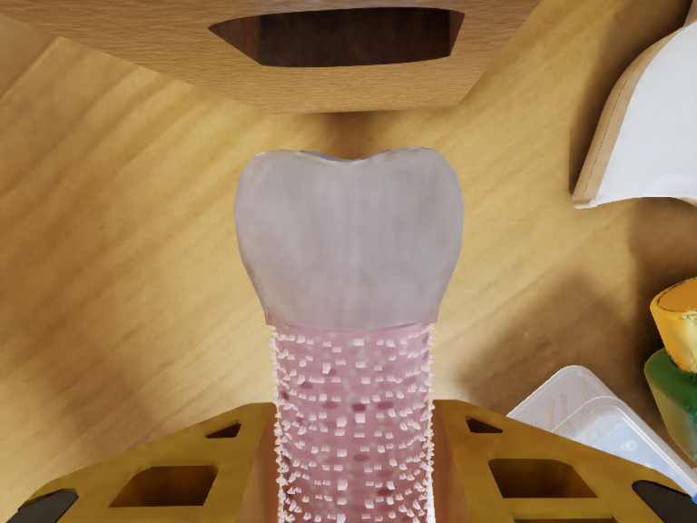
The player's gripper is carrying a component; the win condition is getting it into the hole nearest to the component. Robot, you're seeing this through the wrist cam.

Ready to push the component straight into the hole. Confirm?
No. Turn the component 5° counterclockwise, as seen from its tail end. Move the component 1.8 mm to the near side. Then guide it straight in.

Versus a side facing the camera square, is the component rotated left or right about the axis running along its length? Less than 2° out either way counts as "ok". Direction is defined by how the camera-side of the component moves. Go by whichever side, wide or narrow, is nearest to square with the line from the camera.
ok

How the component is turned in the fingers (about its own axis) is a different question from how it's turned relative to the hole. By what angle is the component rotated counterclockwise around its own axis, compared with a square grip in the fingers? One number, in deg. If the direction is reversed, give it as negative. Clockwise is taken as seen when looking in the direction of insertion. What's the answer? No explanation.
1
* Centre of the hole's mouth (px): (344, 44)
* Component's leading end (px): (349, 148)
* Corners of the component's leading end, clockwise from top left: (245, 148), (447, 144), (418, 147), (284, 150)
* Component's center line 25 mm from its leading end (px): (352, 318)
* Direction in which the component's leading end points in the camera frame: [-0.02, -0.98, -0.20]
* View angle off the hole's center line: 78°

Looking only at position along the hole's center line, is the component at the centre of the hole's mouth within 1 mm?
No
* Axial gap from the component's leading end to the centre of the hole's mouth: 13.6 mm
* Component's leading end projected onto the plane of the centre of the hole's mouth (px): (346, 46)
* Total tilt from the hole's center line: 1°
